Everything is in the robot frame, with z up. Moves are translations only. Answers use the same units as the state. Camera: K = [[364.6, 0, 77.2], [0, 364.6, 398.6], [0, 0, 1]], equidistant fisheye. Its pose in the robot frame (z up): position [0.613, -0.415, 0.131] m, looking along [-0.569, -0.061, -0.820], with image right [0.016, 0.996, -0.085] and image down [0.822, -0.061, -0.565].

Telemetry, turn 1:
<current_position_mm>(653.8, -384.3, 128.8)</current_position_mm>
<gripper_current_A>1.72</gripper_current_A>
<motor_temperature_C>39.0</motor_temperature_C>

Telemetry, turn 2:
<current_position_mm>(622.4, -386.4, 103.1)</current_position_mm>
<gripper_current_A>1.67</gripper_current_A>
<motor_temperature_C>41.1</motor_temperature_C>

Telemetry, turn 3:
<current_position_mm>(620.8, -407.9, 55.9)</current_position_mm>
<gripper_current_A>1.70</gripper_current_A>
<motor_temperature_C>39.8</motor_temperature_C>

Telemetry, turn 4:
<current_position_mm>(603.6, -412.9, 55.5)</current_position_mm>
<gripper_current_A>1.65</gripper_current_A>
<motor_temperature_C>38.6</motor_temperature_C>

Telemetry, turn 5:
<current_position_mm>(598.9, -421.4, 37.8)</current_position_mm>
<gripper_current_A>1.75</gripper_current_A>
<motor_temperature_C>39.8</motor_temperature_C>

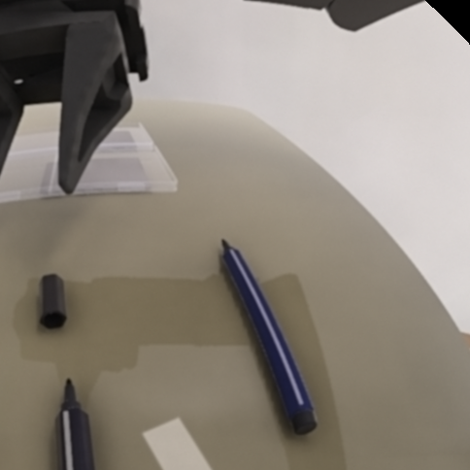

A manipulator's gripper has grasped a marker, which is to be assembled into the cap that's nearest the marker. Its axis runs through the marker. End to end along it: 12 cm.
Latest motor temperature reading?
39.8 C
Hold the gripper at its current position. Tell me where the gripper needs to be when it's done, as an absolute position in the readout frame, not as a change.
(598.9, -421.4, 37.8)
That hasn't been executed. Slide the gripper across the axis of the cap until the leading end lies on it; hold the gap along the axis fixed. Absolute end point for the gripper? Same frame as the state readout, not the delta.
(599.2, -425.6, 37.6)
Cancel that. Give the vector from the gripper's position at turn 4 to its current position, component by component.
(-4.7, -8.5, -17.7)
